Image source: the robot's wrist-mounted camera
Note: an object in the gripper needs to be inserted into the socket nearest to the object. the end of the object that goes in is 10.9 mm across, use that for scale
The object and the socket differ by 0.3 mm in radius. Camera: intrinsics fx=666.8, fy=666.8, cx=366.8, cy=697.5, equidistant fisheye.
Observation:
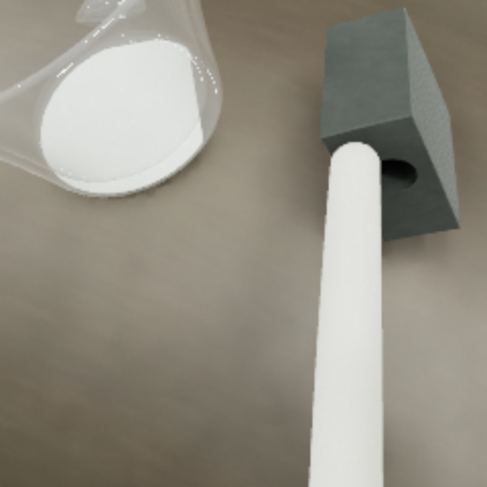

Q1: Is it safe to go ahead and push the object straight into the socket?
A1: No. Swing the object's tail end 9 deg to the far side, pivoting on its leading end. Move the object 8 mm right and 8 mm to the far side. Then guide it straight in.
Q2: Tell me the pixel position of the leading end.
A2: (355, 156)
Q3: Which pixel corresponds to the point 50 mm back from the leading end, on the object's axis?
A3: (350, 302)
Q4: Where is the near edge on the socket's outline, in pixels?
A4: (393, 159)
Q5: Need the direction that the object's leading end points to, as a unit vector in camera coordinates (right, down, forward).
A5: [0.01, -0.99, 0.17]
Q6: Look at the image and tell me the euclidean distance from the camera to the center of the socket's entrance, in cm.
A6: 17.3 cm
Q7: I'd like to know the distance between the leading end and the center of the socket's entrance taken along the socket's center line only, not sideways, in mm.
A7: 1 mm
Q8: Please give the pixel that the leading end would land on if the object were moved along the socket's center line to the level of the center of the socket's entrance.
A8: (355, 152)
